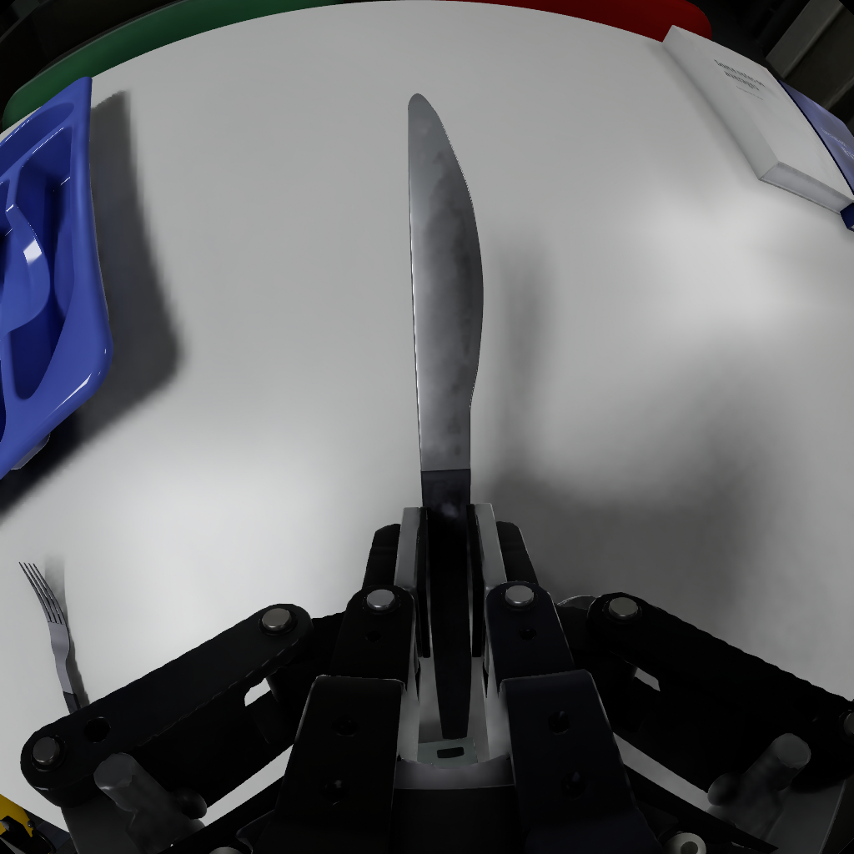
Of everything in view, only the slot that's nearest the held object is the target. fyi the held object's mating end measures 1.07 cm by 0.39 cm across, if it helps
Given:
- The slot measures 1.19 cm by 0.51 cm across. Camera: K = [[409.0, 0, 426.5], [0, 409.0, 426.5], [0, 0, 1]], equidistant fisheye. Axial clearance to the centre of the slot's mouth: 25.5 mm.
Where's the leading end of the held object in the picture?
(454, 737)
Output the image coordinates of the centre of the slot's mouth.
(450, 753)
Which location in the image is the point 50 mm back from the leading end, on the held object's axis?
(452, 650)
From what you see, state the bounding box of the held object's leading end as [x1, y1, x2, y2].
[442, 733, 467, 740]
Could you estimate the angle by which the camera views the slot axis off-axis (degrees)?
24°
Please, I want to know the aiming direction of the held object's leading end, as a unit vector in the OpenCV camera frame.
[0.05, 0.98, 0.18]
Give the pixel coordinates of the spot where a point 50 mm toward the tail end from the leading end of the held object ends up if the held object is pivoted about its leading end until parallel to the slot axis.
(452, 668)
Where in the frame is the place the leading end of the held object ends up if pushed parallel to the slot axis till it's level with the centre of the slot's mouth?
(455, 760)
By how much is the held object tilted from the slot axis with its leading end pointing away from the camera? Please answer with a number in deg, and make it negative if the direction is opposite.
-9
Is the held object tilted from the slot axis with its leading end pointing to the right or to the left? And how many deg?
0°
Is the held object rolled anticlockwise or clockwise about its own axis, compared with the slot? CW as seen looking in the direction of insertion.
clockwise
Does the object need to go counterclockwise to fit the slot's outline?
Yes
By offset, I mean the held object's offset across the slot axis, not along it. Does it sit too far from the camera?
No.
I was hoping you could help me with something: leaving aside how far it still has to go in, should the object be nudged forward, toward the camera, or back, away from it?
back
